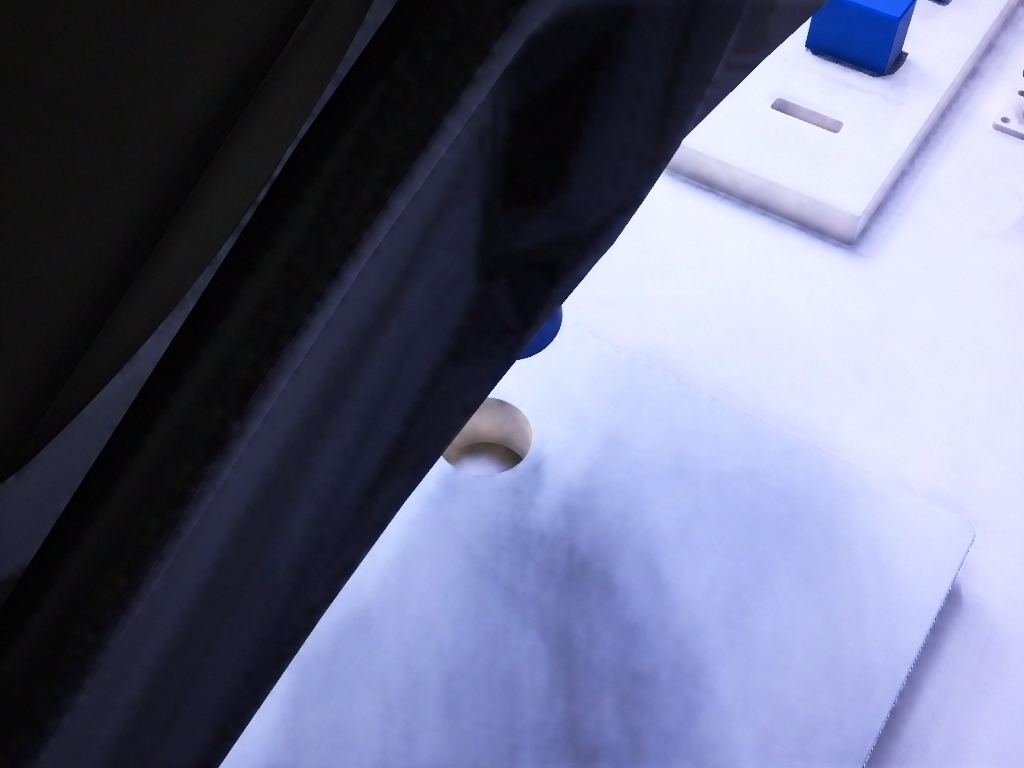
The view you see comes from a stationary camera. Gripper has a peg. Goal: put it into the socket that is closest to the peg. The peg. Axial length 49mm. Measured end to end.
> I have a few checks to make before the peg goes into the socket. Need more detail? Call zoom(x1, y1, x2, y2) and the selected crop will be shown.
zoom(370, 230, 710, 570)
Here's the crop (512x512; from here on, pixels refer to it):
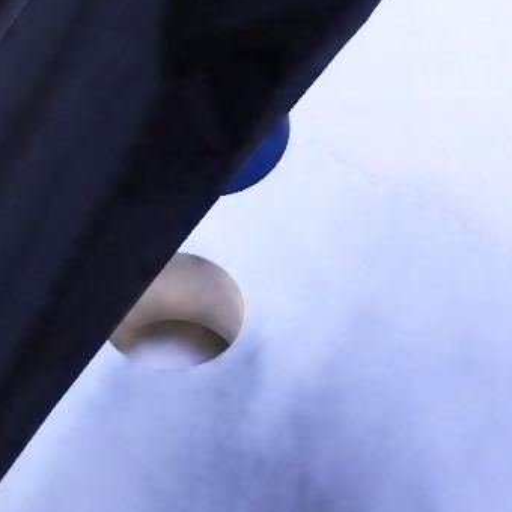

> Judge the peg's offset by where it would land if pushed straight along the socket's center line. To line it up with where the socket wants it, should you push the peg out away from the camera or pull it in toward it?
Pull in

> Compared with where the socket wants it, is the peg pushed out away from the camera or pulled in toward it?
Pushed out

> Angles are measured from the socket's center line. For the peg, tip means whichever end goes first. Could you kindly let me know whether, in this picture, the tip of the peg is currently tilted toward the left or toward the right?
The tip is tilted toward the right.

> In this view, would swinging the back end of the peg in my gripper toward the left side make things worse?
Yes

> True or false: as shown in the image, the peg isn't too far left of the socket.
True

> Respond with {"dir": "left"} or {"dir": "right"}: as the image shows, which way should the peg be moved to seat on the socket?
{"dir": "left"}

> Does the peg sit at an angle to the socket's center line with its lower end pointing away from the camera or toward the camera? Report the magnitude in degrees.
Away, 14°

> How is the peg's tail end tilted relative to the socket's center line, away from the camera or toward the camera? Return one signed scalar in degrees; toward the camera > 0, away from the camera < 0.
14

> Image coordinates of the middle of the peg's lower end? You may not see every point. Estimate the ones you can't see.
(221, 134)

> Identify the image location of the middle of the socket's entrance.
(172, 308)

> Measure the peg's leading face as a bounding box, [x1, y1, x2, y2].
[152, 73, 291, 198]

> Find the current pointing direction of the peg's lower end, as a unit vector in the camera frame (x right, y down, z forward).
[0.21, 0.42, 0.88]

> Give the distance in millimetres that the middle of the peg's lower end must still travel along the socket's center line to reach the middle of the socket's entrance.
24.6 mm

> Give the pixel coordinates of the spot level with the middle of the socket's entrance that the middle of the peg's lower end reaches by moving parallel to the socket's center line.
(218, 271)
